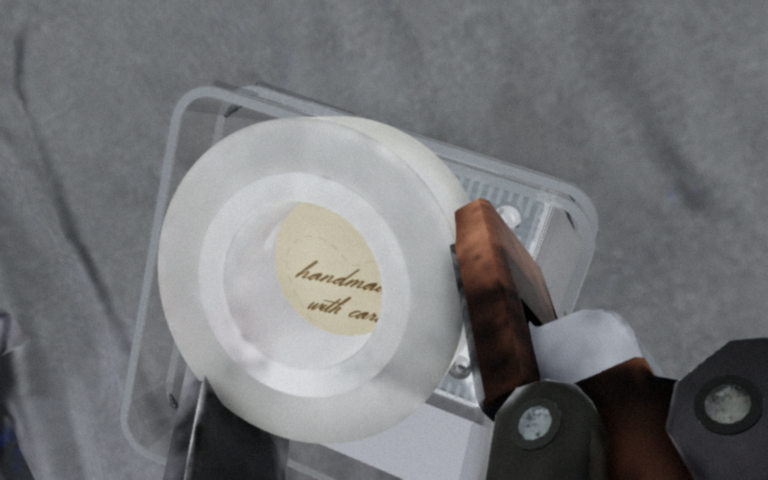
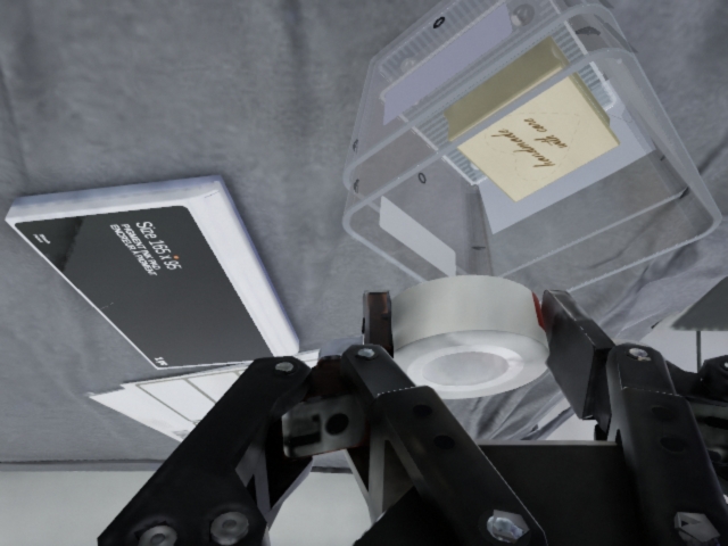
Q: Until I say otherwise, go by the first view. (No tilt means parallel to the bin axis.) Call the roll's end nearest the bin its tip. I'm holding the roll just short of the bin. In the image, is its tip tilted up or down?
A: Down

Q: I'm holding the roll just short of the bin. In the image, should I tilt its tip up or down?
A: Up

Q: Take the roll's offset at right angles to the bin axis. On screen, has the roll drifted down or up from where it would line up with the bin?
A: Up

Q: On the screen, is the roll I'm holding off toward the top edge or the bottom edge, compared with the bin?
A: top

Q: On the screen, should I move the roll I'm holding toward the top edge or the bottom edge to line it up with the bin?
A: bottom

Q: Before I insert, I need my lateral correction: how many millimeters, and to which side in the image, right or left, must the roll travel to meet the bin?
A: 15.2 mm, left

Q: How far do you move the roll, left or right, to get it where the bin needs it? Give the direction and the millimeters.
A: 15.2 mm left
